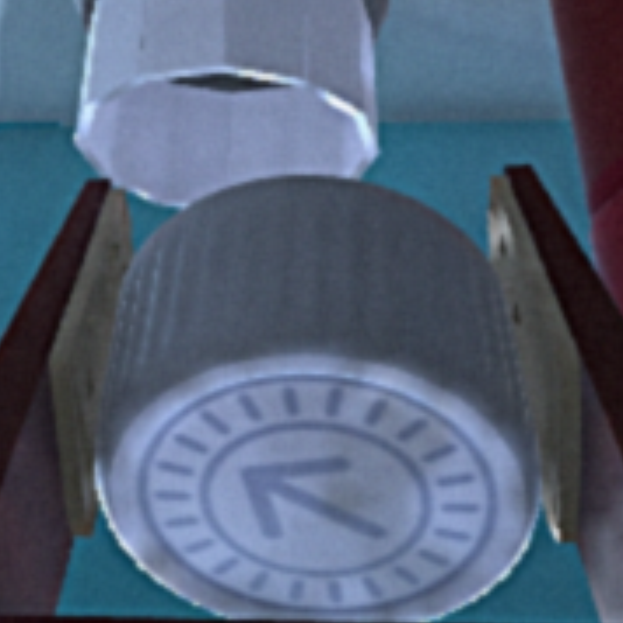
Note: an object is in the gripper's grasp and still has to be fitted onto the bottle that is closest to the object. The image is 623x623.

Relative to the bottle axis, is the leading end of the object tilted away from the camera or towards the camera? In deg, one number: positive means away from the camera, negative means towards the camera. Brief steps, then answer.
If it were straight, the object would be seen about 70° from end-on
It's seen about 45° from end-on
Its tail end leans 70 - 45 = 25° towards the camera, so its leading end points away from the camera
Answer: 25

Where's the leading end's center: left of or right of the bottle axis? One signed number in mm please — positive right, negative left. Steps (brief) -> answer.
Leading end at (309, 328), bottle at (224, 148)
Gap along the axis ≈ 23.7 mm
Pushed straight on, it lands at (307, 152)
Its miss has a component of 83.4 px right
Scale that way ≈ 7.49 px/mm
Offset = 83.4 / 7.49 = 11.1 mm
Answer: 11.1
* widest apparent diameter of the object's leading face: 391 px
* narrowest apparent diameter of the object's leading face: 287 px
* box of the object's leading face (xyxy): [119, 172, 509, 461]
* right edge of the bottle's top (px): (376, 153)
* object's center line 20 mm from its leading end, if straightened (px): (312, 509)
